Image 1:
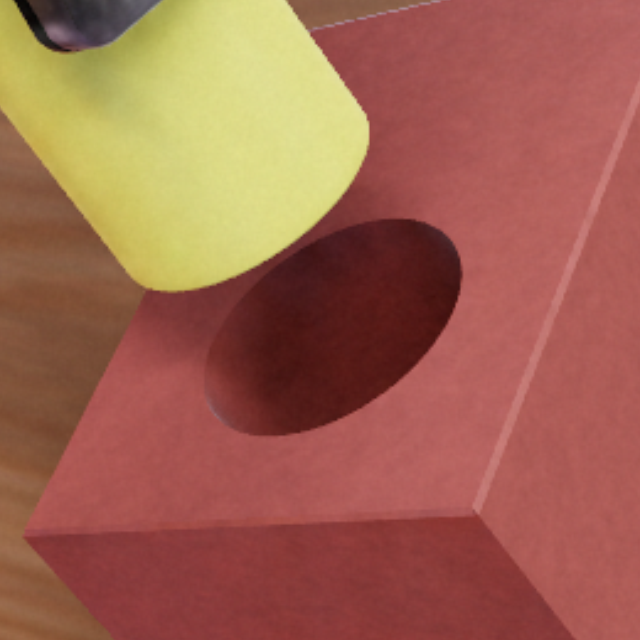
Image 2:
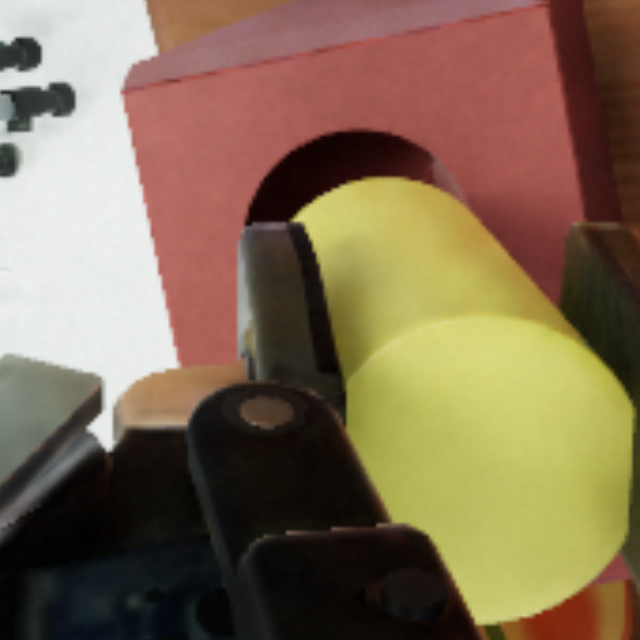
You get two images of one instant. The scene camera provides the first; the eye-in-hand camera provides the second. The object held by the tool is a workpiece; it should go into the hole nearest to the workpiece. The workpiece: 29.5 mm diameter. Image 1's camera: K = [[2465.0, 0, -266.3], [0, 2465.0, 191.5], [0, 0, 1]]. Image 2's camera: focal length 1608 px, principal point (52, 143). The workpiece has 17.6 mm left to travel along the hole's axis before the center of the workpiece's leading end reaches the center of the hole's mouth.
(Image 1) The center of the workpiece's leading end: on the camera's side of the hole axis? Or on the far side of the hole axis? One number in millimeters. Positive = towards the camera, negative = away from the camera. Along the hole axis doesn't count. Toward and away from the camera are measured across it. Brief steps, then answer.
Image 1: leading end at (245, 193), hole at (328, 324)
Image 2: leading end at (382, 291), hole at (357, 242)
Let g be the gap along the axis, d the offset away from image 1's camera, and s the offset to the right in image 1
s ≈ 1.5 mm
In image 1 it looks 16.1 mm out along the axis: 0.83 g + 0.56 d = 16.1
In image 2 it looks 6.9 mm out along the axis: 0.22 g + 0.84 d + 0.49 s = 6.9
Solving: g = 17.5 mm, d = 2.7 mm
Answer: -2.7
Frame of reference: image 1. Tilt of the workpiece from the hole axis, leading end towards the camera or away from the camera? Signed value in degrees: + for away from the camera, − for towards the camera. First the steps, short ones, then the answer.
Leading end at (245, 193)
20 mm back along its center line: (141, 53)
If it were straight, that would be at (141, 59)
The difference has a component of 4.7 px away from the camera
At about 4.41 px/mm, that's 4.7 / 4.41 = 1.1 mm
Its rear end leans asin(1.1 / 20) = 3° that way, so its leading end points towards the camera
Answer: -3
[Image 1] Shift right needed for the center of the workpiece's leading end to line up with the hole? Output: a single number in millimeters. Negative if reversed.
-1.5
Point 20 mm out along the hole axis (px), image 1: (229, 197)
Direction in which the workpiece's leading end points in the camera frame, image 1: [0.60, 0.72, 0.35]
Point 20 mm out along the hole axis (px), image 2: (373, 274)
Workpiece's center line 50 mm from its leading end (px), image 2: (459, 435)
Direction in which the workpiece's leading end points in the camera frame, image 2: [0.05, -0.18, 0.98]
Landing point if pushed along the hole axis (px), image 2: (368, 262)
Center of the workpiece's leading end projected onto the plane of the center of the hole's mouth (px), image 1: (331, 305)
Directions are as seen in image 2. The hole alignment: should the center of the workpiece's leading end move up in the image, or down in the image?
Up
